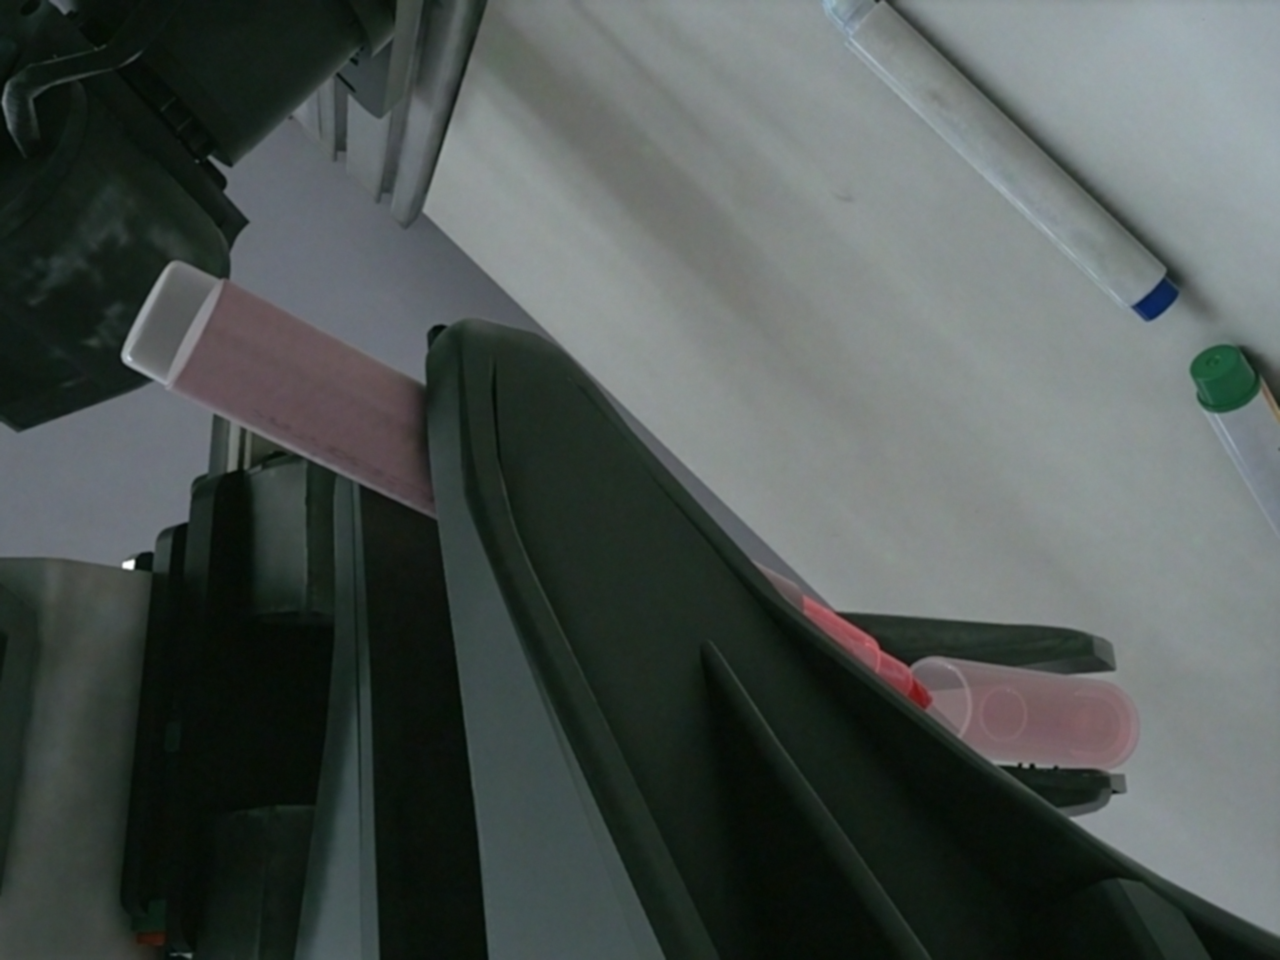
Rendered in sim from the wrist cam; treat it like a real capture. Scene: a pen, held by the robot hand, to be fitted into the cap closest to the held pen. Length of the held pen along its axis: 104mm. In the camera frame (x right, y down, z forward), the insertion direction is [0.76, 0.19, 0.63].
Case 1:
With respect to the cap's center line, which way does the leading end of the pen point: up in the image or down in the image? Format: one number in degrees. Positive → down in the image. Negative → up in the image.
15
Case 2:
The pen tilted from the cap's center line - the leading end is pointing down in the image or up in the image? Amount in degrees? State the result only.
down, 15°
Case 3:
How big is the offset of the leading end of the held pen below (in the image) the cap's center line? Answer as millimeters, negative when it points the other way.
0
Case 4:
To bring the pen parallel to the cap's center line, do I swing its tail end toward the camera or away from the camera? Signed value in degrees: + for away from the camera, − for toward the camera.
-11
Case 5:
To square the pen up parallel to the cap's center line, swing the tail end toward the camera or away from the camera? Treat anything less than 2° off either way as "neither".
toward
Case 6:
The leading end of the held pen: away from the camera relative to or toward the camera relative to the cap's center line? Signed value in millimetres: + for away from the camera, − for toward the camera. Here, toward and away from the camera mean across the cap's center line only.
-2
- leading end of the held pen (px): (928, 706)
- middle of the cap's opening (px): (932, 704)
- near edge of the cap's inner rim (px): (967, 709)
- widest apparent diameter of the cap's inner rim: 83 px
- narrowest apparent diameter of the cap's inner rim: 67 px
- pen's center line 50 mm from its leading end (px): (612, 547)
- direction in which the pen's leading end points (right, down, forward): [0.80, 0.43, 0.42]
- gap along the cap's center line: 4 mm
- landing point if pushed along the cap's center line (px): (946, 708)
